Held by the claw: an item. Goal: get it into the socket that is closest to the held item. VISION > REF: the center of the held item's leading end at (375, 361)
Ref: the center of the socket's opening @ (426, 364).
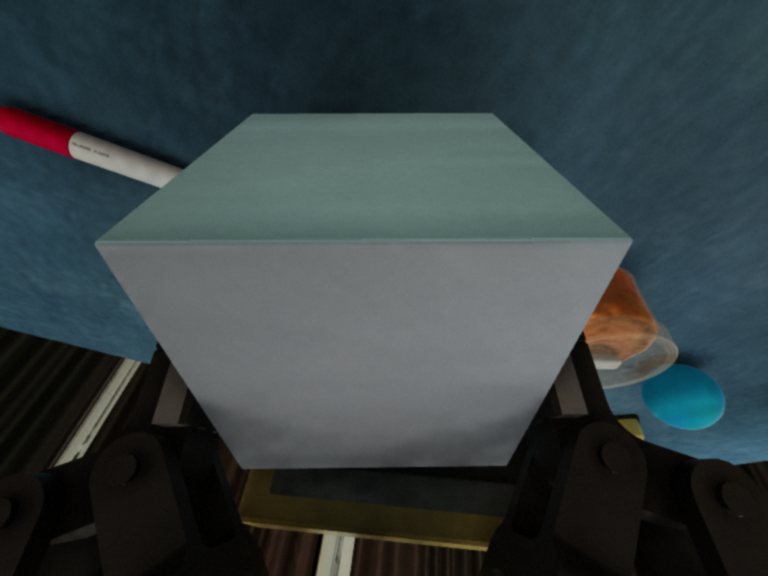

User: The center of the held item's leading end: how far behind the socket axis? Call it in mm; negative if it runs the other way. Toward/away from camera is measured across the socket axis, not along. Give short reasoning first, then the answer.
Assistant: Leading end at (375, 361), socket at (426, 364)
Gap along the axis ≈ 10.1 mm
Pushed straight in, it lands at (376, 374)
Its miss has a component of 16.0 px toward the viewer
Scale that way ≈ 2.49 px/mm
Offset = 16.0 / 2.49 = 6.4 mm
Final answer: -6.4

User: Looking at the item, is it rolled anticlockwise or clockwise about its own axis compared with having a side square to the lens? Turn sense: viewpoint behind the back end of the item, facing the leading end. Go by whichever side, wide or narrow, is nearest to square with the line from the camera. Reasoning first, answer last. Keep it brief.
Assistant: Across its leading end, its midline runs from (273, 362) to (477, 360)
Square to the camera, that would run from (272, 364) to (476, 358)
So it's rolled about 2° clockwise
Final answer: Clockwise

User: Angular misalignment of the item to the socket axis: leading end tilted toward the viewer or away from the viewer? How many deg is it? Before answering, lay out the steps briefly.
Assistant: If it were straight, the item would be seen about 27° from end-on
It's seen about 38° from end-on
Its back end leans 38 - 27 = 11° away from the viewer, so its leading end points toward the viewer
Final answer: 11° toward

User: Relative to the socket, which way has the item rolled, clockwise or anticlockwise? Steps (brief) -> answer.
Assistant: Across its leading end, its midline runs from (273, 362) to (477, 360)
Matched to the socket, that would run from (276, 354) to (479, 368)
So it's rolled about 5° anticlockwise
Final answer: Anticlockwise

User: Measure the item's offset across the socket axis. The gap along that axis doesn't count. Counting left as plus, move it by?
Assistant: -18.0 mm

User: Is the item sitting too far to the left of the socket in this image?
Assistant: Yes

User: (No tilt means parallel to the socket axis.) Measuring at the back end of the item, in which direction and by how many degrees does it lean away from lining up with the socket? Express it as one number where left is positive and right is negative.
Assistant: +2°

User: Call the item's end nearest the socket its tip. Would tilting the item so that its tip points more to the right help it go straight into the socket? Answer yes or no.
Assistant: no

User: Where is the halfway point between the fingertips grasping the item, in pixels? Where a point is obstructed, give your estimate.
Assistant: (373, 279)

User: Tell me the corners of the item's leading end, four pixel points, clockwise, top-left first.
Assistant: (293, 295), (458, 294), (507, 466), (241, 470)

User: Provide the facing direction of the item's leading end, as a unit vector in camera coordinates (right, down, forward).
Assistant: [0.00, 0.77, 0.64]

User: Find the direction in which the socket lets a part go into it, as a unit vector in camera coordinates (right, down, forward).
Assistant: [-0.01, 0.64, 0.77]

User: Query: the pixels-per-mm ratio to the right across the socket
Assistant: 2.7

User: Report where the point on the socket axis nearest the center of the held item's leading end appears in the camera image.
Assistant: (429, 350)

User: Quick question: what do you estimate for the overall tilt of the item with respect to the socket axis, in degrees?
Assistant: 11
